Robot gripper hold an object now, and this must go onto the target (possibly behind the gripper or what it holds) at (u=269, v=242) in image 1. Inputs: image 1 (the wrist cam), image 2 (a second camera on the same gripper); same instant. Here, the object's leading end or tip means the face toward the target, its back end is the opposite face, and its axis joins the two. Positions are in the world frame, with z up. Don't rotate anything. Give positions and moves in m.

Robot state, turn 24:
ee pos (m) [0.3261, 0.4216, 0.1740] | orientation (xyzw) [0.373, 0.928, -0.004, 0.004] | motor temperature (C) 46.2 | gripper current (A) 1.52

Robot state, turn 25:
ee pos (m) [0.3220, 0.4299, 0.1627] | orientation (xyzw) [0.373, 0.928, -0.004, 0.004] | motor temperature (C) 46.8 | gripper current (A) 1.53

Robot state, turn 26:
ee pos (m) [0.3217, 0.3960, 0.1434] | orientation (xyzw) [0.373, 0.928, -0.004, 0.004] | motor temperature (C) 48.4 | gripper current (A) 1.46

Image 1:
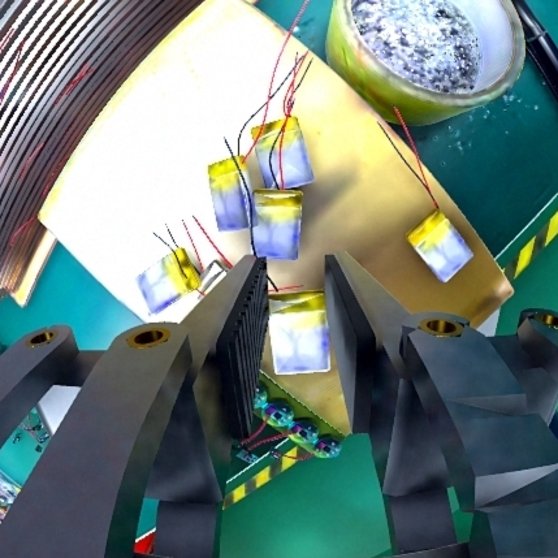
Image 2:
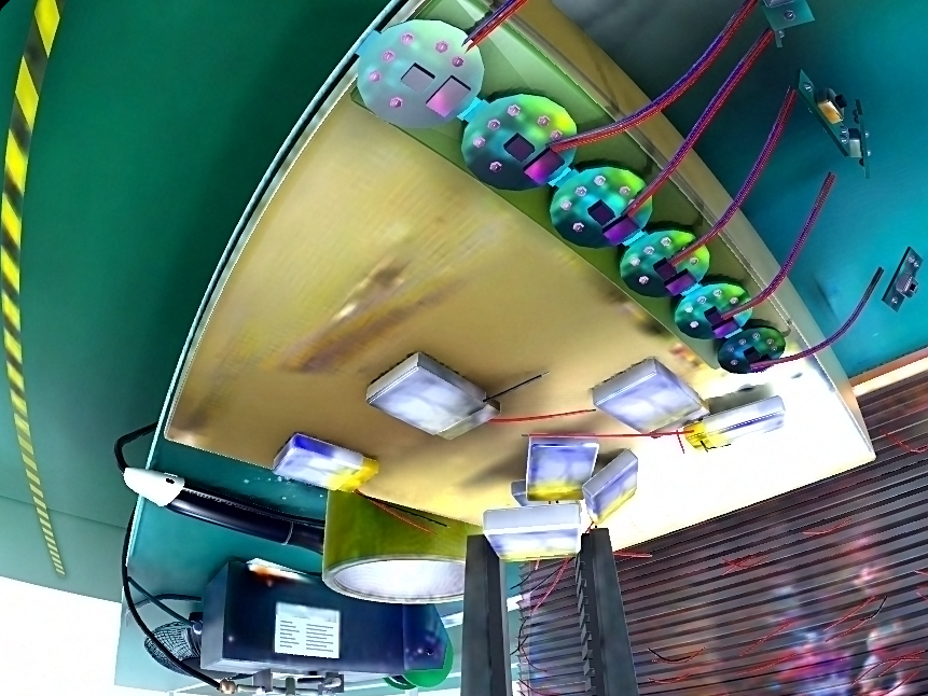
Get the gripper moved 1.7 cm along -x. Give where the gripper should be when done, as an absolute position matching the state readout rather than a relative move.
[0.3047, 0.3960, 0.1434]
